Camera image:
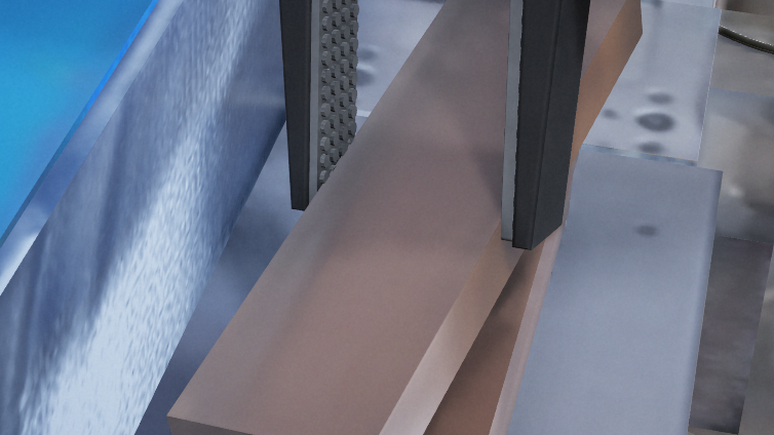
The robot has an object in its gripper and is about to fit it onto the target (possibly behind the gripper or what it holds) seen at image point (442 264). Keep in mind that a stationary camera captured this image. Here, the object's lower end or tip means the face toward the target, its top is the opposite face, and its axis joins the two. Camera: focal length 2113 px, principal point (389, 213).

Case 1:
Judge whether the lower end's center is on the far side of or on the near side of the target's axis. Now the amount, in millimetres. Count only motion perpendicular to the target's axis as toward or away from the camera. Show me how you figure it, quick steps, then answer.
Lower end at (436, 231), target at (442, 264)
Gap along the axis ≈ 17.6 mm
Pushed straight on, it lands at (431, 291)
Its miss has a component of 28.2 px to the near side
Scale that way ≈ 2.39 px/mm
Offset = 28.2 / 2.39 = 11.8 mm
So: 11.8 mm to the near side
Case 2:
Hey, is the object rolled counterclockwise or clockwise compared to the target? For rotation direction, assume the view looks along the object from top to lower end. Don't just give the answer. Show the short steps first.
Across its lower end, its midline runs from (349, 216) to (526, 246)
Matched to the target, that would run from (344, 227) to (530, 234)
So it's rolled about 11° clockwise
So: Clockwise
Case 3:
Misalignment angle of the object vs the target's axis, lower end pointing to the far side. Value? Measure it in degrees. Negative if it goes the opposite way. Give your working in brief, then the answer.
Lower end at (436, 231)
10 mm back along its center line: (431, 198)
If it were straight, that would be at (439, 195)
The difference has a component of 2.4 px to the near side
At about 2.36 px/mm, that's 2.4 / 2.36 = 1.0 mm
Its top leans asin(1.0 / 10) = 6° that way, so its lower end points to the far side
So: 6
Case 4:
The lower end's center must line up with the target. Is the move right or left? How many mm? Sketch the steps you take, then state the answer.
Lower end at (436, 231), target at (442, 264)
Gap along the axis ≈ 17.6 mm
Pushed straight on, it lands at (431, 291)
Its miss has a component of 9.1 px left
Scale that way ≈ 4.14 px/mm
Offset = 9.1 / 4.14 = 2.2 mm
So: 2.2 mm right
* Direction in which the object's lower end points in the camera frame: [0.13, 0.77, 0.62]
